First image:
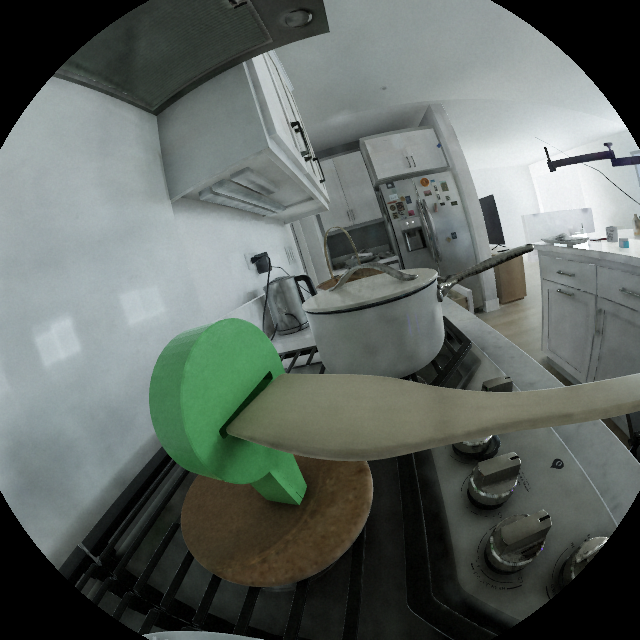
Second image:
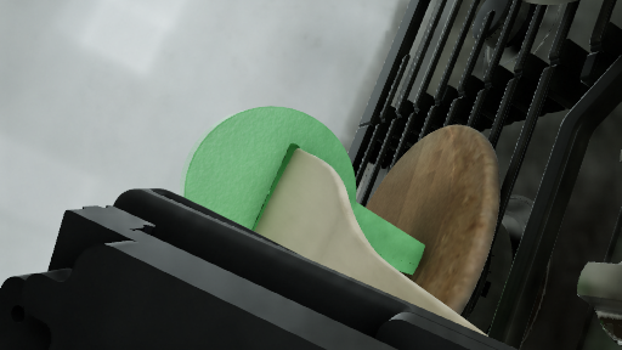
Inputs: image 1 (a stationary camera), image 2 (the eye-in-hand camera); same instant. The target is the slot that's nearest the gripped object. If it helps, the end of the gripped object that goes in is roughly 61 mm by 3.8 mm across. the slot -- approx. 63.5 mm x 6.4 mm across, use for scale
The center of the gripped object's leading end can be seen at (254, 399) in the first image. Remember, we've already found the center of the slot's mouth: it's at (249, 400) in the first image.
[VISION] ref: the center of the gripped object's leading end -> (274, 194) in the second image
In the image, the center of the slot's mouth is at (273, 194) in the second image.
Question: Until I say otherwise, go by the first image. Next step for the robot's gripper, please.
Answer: Tilt the gripped object's rear end 9.3° up in the image and 2.5° away from the camera, pivoting on its leading end. Then slide it straight in.

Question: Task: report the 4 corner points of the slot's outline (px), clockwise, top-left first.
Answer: (270, 370), (273, 377), (223, 440), (217, 431)

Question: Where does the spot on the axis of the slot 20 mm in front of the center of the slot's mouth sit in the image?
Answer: (277, 399)

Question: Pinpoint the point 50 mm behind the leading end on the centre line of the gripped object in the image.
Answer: (334, 410)

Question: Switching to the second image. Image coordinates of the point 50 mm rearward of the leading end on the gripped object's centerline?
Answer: (299, 218)

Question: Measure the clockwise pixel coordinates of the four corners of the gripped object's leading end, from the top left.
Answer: (293, 150), (298, 152), (254, 238), (250, 236)

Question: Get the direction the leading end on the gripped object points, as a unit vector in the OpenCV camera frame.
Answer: [-0.31, -0.21, 0.93]

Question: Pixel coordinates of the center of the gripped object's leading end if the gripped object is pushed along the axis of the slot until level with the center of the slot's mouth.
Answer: (272, 194)

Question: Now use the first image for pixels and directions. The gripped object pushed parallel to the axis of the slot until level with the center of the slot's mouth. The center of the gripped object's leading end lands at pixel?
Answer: (249, 400)
